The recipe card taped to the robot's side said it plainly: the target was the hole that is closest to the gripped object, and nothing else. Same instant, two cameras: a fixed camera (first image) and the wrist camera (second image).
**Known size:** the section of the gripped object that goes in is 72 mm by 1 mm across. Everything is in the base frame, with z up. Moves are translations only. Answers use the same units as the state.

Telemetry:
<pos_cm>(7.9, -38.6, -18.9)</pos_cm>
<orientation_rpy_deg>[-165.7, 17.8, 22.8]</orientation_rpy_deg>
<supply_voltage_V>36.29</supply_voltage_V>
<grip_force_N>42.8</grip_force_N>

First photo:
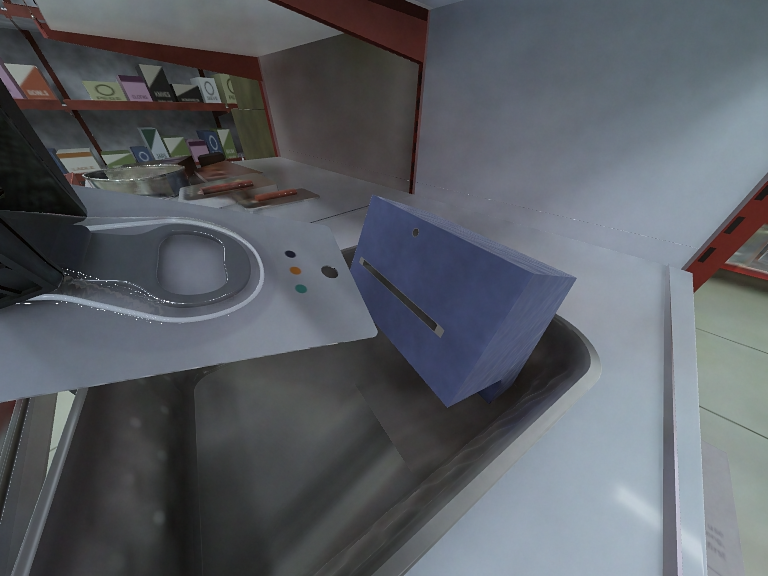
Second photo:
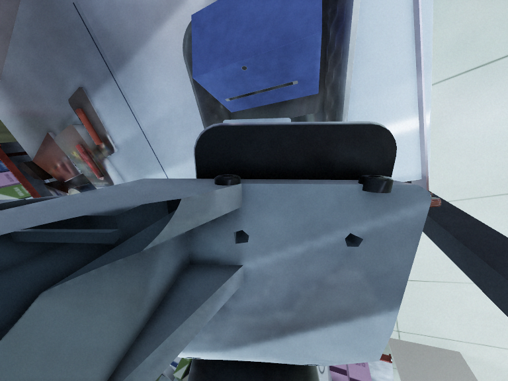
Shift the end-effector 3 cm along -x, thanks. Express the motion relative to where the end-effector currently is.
(-3.0, 0.0, 0.0)
